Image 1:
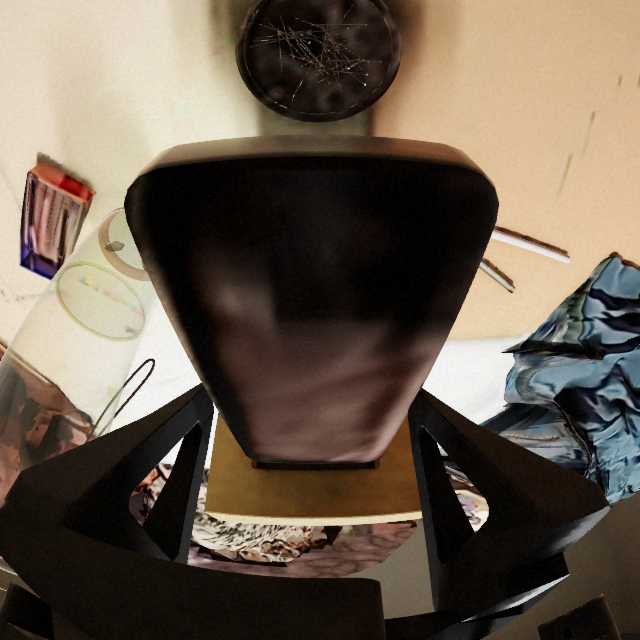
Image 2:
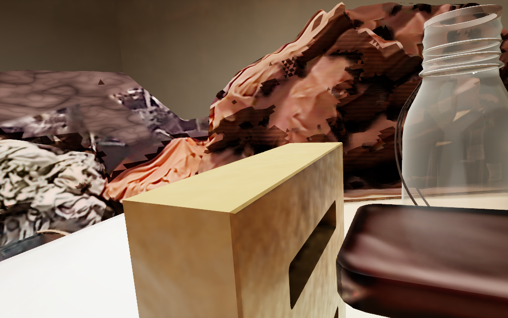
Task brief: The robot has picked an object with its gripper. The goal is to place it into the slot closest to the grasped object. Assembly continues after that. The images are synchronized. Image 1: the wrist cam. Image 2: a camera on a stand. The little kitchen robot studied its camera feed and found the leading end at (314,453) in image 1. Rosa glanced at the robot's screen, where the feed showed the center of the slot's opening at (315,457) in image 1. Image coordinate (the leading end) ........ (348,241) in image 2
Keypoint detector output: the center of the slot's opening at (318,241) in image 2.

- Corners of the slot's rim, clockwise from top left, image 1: (253,443), (377,442), (380,468), (250,468)
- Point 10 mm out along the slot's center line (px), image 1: (315,452)
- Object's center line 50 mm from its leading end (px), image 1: (313,420)
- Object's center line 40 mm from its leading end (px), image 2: (455,252)
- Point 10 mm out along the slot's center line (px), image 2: (340,244)
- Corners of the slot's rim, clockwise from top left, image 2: (335,198), (336,227), (290,312), (288,266)
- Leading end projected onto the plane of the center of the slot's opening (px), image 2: (319,237)
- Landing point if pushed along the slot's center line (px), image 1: (314,460)

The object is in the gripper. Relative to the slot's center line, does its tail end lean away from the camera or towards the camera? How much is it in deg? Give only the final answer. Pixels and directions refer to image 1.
Towards, 2 deg

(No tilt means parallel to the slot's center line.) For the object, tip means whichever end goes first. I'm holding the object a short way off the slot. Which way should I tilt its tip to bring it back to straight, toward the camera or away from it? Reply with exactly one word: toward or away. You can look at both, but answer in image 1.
toward

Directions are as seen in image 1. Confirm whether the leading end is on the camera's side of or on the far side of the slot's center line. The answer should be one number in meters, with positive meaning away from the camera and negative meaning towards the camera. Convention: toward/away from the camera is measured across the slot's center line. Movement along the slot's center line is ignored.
-0.0020

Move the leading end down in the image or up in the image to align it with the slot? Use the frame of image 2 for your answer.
Down

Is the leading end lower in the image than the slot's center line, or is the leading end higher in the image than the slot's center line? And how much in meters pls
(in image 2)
Higher, 0.0020 m
